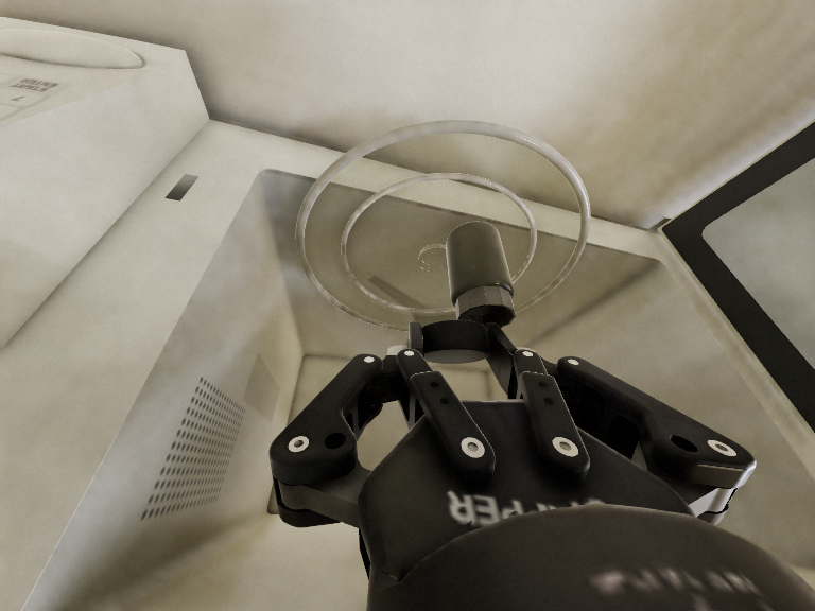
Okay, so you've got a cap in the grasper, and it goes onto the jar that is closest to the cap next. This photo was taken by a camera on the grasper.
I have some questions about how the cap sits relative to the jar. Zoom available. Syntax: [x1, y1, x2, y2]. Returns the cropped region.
[340, 220, 550, 430]
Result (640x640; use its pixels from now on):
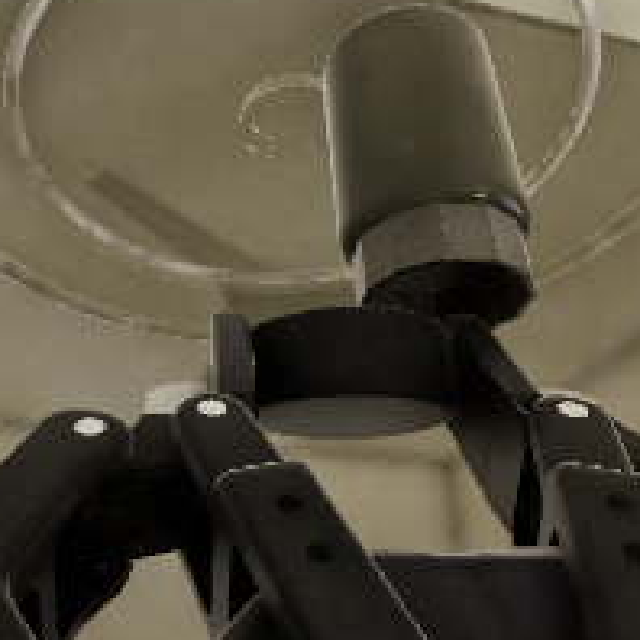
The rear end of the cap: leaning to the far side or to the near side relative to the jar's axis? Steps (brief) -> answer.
If it were straight, the cap would be seen about 63° from end-on
It's seen about 72° from end-on
Its rear end leans 72 - 63 = 9° to the far side, so its leading end points to the near side
Answer: far side
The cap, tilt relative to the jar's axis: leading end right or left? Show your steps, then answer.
Leading end at [342, 338]
10 mm back along its center line: [345, 385]
If it were straight, that would be at [347, 382]
The difference has a component of 2.5 px left
At about 4.98 px/mm, that's 2.5 / 4.98 = 0.5 mm
Its rear end leans asin(0.5 / 10) = 3° that way, so its leading end points right
Answer: right
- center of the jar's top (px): [445, 303]
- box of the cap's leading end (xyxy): [240, 302, 449, 366]
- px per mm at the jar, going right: 4.9
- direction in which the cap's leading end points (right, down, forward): [0.01, -0.92, 0.40]
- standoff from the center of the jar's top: 8.2 mm
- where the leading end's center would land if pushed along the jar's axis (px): [339, 304]
